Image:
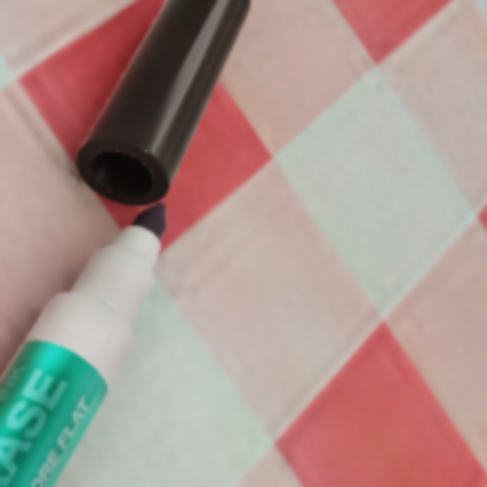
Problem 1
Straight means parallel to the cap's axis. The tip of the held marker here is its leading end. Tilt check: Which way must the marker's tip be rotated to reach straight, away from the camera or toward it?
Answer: The tip must be rotated 2° toward the camera.
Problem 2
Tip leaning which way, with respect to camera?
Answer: Away from the camera.
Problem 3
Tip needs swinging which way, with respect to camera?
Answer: Toward the camera.
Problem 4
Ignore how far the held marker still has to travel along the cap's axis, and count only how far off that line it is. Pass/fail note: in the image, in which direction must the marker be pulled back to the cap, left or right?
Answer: Left
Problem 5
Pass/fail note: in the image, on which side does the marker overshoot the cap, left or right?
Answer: Right
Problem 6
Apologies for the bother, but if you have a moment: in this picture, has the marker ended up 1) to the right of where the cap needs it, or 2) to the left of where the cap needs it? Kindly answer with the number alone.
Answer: 1
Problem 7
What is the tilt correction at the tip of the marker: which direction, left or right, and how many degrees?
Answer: Left, 4°
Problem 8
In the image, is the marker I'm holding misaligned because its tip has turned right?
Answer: Yes
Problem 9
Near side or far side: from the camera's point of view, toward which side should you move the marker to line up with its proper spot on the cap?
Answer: Near side
